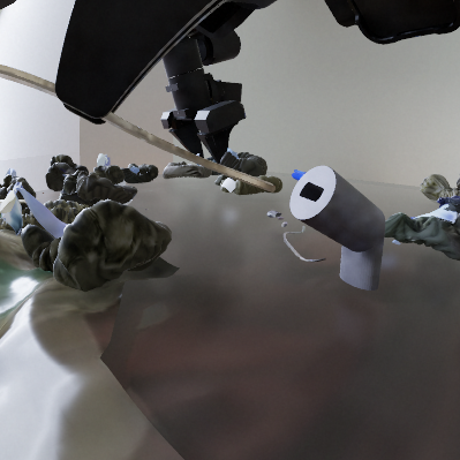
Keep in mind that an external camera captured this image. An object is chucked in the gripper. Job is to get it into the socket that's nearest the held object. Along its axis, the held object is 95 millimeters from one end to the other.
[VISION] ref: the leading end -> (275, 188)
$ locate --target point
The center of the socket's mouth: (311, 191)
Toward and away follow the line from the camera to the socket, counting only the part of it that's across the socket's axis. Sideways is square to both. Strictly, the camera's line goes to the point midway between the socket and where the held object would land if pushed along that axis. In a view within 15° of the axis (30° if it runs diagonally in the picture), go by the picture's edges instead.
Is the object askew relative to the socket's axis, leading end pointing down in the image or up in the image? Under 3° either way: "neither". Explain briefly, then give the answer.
Leading end at (275, 188)
50 mm back along its center line: (69, 105)
If it were straight, that would be at (87, 70)
The difference has a component of 39.2 px down in the image
At about 5.39 px/mm, that's 39.2 / 5.39 = 7.3 mm
Its rear end leans asin(7.3 / 50) = 8° that way, so its leading end points up in the image
=> up

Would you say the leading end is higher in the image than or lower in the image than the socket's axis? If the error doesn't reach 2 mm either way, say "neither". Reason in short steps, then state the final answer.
Leading end at (275, 188), socket at (311, 191)
Gap along the axis ≈ 12.5 mm
Pushed straight in, it lands at (309, 210)
Its miss has a component of 17.1 px down in the image
Scale that way ≈ 3.69 px/mm
Offset = 17.1 / 3.69 = 4.6 mm
=> lower

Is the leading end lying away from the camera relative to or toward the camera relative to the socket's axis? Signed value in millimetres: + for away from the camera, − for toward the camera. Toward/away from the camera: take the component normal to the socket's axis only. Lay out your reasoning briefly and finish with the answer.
Leading end at (275, 188), socket at (311, 191)
Gap along the axis ≈ 12.5 mm
Pushed straight in, it lands at (309, 210)
Its miss has a component of 8.2 px toward the camera
Scale that way ≈ 2.28 px/mm
Offset = 8.2 / 2.28 = 3.6 mm
=> -3.6
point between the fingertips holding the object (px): (75, 111)
